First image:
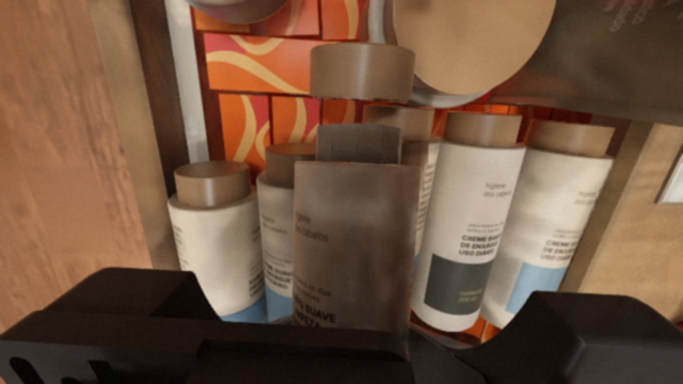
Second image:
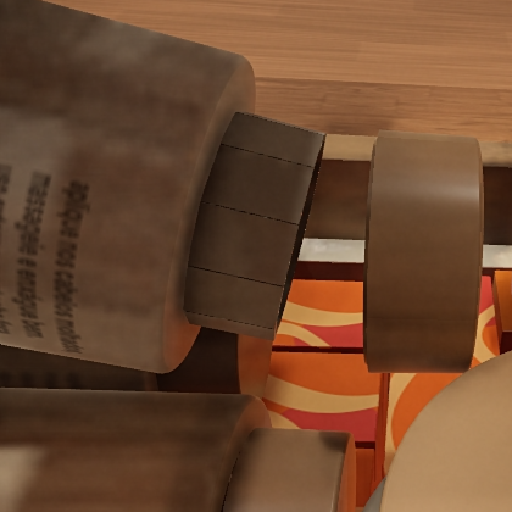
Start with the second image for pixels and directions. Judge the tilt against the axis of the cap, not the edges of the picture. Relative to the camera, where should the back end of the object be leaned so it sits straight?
Away from the camera

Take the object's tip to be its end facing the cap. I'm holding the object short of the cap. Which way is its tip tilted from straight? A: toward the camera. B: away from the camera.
B

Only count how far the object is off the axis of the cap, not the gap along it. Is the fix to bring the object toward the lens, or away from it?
Away from the lens, 1.8 mm.

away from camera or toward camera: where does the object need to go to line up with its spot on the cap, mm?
away from camera, 1.8 mm

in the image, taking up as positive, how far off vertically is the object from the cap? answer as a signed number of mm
+2.3 mm

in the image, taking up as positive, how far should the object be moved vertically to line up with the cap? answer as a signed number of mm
-2.3 mm

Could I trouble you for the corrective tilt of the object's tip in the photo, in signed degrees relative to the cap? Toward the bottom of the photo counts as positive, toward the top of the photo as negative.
-11°
